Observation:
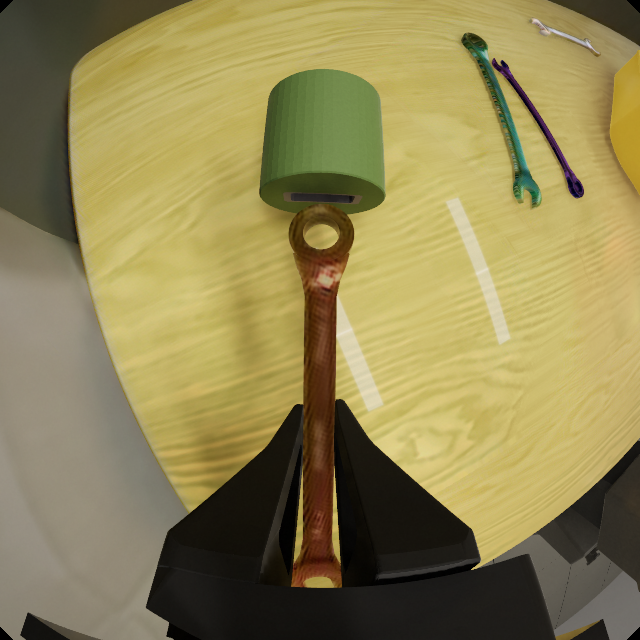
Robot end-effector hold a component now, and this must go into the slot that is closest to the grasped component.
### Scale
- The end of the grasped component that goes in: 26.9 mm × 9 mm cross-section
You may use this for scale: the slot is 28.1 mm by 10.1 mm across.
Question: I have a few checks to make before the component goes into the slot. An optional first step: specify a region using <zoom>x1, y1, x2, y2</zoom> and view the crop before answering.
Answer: <zoom>190, 140, 530, 480</zoom>
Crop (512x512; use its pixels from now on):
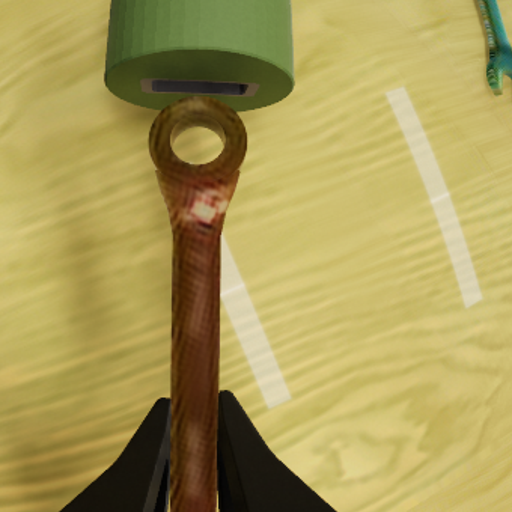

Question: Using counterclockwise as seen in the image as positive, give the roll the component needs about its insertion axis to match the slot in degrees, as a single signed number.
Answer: -4

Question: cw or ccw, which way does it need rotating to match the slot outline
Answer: cw

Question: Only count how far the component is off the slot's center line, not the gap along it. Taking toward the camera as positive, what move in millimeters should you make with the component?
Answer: -3.8 mm

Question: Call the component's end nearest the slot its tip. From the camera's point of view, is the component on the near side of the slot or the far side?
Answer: The near side.

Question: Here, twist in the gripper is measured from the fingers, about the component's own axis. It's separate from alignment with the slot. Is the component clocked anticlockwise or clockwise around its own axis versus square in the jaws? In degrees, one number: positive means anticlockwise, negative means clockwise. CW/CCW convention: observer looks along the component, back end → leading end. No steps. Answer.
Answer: +1

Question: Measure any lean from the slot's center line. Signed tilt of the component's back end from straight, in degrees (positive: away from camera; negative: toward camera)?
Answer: -8°

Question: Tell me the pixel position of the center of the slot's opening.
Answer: [199, 87]

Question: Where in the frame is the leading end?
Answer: [198, 101]

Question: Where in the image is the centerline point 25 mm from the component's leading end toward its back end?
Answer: [197, 184]

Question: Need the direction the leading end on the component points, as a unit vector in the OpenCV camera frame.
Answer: [0.01, -1.00, 0.10]

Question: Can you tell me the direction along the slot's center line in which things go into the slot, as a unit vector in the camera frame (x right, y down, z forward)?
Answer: [0.02, -1.00, -0.05]

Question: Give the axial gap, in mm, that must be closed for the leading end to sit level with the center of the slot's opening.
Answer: 5.7 mm

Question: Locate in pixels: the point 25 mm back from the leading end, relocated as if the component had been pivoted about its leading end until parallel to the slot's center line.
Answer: [196, 186]

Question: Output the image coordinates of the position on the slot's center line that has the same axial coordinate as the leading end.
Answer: [198, 105]
